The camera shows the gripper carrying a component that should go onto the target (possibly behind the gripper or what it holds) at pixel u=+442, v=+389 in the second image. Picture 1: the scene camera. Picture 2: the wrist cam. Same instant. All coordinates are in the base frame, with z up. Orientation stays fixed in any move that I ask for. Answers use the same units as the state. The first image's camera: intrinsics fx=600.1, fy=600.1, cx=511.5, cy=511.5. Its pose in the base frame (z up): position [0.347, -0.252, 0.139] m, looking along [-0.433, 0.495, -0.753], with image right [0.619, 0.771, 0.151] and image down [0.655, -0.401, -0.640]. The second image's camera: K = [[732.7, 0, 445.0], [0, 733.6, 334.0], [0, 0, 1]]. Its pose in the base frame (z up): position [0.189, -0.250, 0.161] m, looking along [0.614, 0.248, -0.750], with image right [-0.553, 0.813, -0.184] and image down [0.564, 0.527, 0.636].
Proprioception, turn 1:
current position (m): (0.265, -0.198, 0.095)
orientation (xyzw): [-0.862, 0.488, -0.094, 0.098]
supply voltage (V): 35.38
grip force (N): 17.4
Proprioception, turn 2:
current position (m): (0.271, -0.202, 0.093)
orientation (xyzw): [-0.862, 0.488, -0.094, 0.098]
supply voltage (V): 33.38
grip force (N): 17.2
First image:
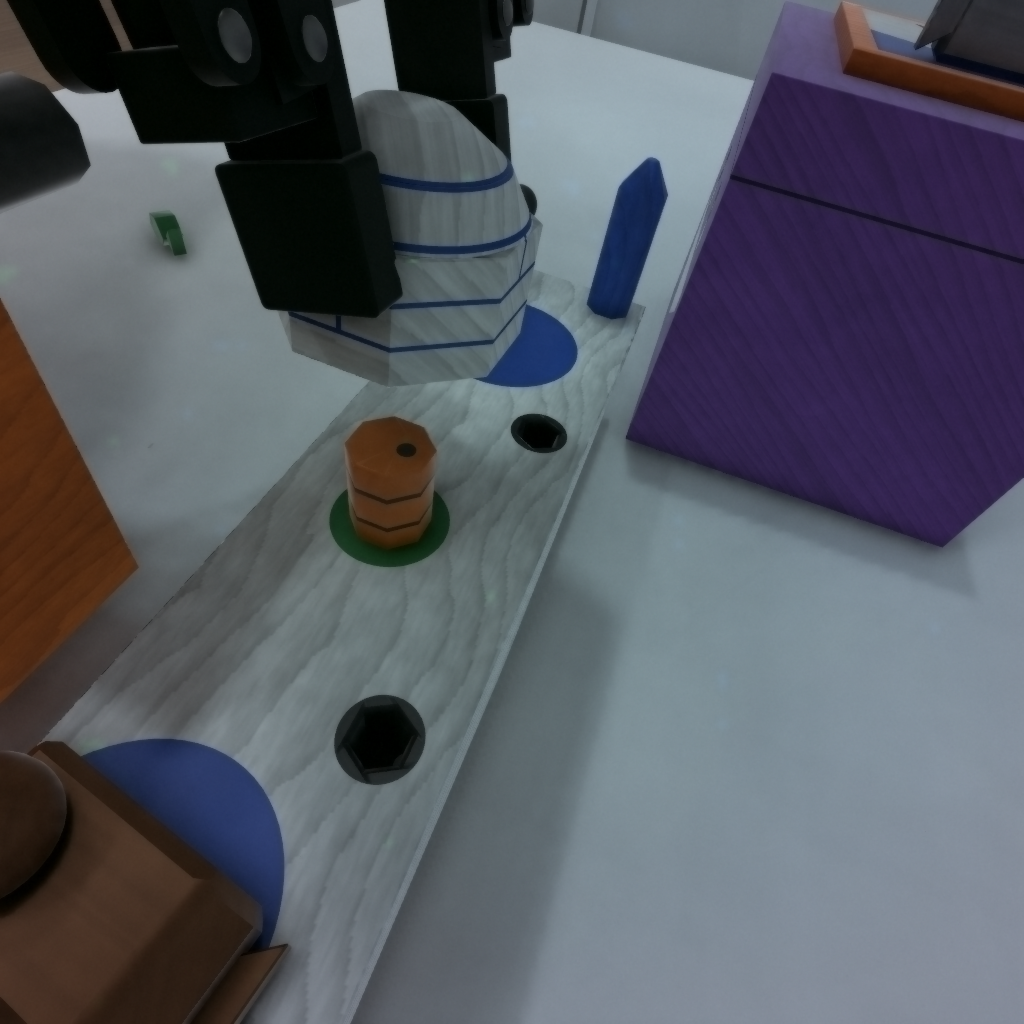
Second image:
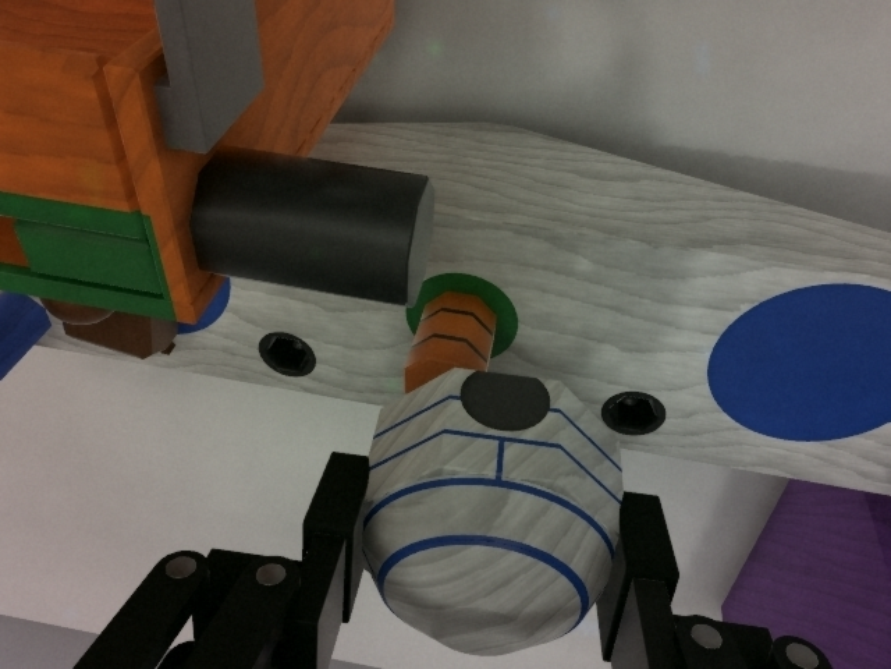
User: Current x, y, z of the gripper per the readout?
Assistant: (0.271, -0.202, 0.093)
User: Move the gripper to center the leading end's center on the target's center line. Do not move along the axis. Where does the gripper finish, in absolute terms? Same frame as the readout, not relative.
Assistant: (0.281, -0.210, 0.093)
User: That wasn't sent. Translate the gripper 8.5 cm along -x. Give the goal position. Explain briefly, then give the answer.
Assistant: Now at (0.271, -0.202, 0.093)
Move by (-0.085, 0.000, 0.000)
x: 0.271 - 0.085 = 0.186
y: -0.202 + 0.000 = -0.202
z: 0.093 + 0.000 = 0.093
=> (0.186, -0.202, 0.093)
